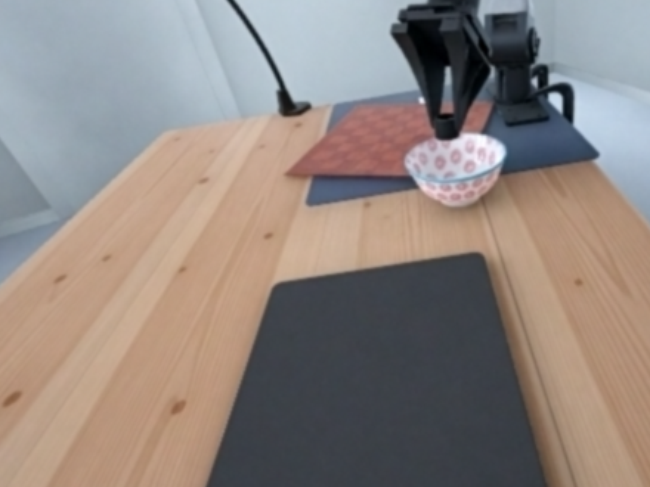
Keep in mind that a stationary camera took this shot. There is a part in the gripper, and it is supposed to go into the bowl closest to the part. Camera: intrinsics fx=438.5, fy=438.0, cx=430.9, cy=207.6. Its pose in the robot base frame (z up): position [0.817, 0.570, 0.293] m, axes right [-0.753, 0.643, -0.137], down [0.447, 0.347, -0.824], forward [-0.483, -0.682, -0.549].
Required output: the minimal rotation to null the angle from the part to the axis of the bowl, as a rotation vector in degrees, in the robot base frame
[-2, 6, 0]
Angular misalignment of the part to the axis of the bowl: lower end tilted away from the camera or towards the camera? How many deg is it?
Towards, 6°
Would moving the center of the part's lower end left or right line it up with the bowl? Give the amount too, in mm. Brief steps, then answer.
Lower end at [447, 137], bowl at [455, 154]
Gap along the axis ≈ 21.9 mm
Pushed straight in, it lands at [449, 153]
Its miss has a component of 5.5 px left
Scale that way ≈ 0.85 px/mm
Offset = 5.5 / 0.85 = 6.5 mm
So: Right, 6.5 mm
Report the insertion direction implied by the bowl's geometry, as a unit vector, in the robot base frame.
[0.00, 0.00, -1.00]
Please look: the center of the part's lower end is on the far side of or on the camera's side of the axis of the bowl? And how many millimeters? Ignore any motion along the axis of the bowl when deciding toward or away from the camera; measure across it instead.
Hard to tell from this view: probably between 0.0 mm and 17.0 mm to the far side. A closer look or another angle would help.
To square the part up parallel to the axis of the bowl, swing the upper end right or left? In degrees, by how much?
Left, 4°
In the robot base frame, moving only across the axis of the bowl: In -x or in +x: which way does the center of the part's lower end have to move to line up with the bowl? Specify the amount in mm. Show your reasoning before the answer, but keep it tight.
Move right ≈ 6.5 mm, along [-0.77, 0.64, 0.00]
Move away from the camera ≈ -3.5 mm, along [-0.64, -0.77, 0.00]
x: 6.5 × -0.77 + -3.5 × -0.64 = -2.8 mm
So: -x, 2.8 mm
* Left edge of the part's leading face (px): [434, 138]
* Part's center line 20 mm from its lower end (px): [446, 120]
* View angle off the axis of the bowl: 63°
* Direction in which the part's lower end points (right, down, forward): [0.08, 0.88, 0.46]
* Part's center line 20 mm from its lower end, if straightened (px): [445, 121]
